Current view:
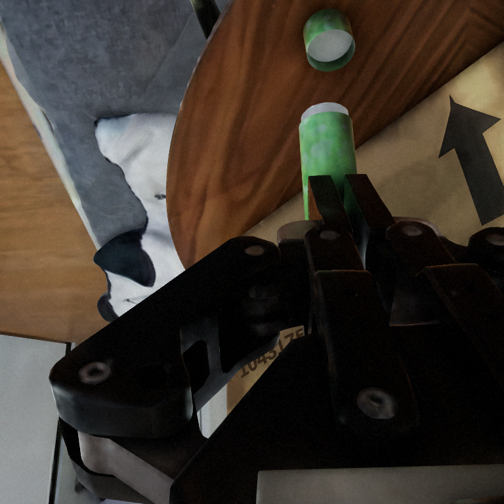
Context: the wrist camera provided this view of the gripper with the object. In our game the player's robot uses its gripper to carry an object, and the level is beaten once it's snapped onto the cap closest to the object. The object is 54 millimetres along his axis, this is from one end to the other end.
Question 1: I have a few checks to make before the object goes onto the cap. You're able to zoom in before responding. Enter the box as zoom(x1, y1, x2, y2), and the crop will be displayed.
zoom(220, 0, 470, 250)
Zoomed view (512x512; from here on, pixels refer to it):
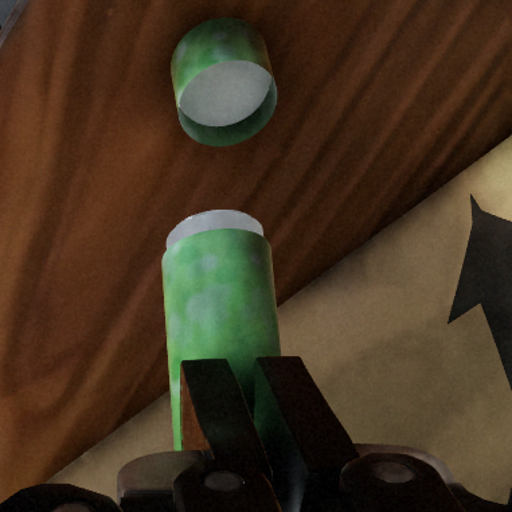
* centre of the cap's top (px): (224, 88)
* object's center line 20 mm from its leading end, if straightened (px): (230, 321)
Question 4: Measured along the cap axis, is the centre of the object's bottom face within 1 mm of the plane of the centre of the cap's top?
no
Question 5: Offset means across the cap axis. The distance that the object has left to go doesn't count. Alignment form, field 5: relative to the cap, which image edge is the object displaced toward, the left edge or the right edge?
Left edge
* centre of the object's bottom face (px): (213, 232)
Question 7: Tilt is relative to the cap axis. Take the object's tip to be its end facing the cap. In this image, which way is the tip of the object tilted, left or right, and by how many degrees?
Right, 5.1 degrees
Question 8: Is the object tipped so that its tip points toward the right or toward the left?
Its tip points toward the right.
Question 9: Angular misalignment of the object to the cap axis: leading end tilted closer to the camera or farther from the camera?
closer
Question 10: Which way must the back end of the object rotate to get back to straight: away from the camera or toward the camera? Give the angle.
Toward the camera, 16.0°
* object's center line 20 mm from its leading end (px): (223, 341)
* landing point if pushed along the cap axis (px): (188, 96)
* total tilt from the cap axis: 16.8°
